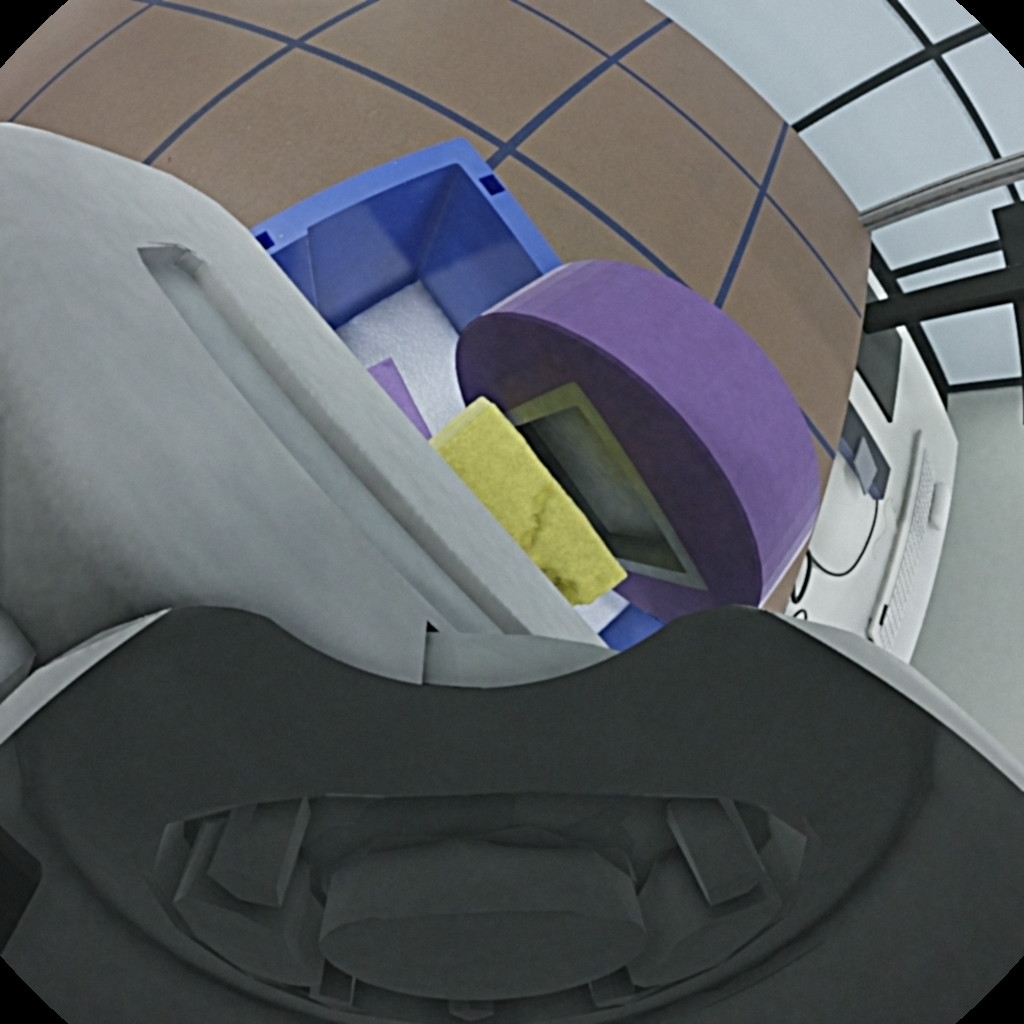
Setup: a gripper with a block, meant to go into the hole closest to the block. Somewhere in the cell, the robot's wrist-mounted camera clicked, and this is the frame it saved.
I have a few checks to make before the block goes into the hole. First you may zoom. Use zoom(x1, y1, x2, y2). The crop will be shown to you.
zoom(240, 210, 850, 820)
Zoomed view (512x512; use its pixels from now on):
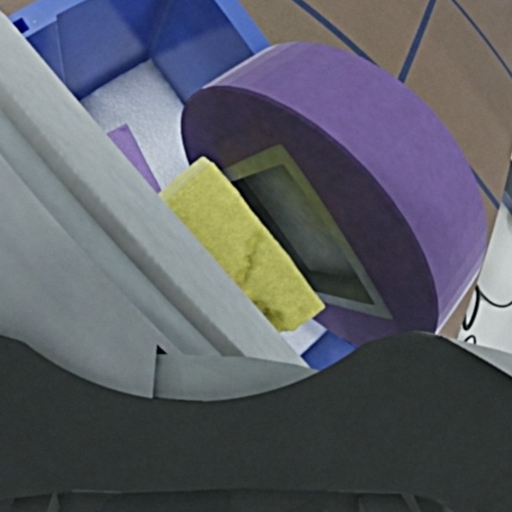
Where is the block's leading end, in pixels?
(258,219)
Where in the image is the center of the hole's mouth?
(290,239)
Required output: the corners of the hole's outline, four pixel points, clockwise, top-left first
(218,186), (283,163), (376,306), (293,286)
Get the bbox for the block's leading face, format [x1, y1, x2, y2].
[203, 154, 329, 307]
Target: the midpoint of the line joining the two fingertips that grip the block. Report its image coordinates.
(195,273)
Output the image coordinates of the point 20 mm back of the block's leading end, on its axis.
(216,253)
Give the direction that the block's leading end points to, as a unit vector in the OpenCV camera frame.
[0.77, -0.63, -0.09]
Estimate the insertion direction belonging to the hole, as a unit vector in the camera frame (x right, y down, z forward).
[0.73, -0.64, 0.24]
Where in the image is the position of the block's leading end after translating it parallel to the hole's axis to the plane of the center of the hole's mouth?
(279,200)
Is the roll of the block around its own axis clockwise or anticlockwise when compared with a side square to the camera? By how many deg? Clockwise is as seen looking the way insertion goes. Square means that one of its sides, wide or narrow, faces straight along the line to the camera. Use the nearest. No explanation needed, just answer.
clockwise, 16°
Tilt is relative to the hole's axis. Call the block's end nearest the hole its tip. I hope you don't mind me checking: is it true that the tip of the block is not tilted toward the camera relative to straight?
No
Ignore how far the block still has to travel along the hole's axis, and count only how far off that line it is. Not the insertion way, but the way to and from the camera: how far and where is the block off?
19 mm too close to the camera
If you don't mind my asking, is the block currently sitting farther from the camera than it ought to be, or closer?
closer
